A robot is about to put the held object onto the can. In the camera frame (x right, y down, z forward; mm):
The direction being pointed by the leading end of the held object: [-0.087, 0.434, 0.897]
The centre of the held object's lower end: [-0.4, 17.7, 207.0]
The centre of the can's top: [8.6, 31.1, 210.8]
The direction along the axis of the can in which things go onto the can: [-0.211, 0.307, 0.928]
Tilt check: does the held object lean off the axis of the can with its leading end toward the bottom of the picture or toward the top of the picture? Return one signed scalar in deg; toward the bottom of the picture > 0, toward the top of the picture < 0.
7

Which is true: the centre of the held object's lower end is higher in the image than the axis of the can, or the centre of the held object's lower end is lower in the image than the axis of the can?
higher

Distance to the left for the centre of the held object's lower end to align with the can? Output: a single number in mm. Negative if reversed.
-10

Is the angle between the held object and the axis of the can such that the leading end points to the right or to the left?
right
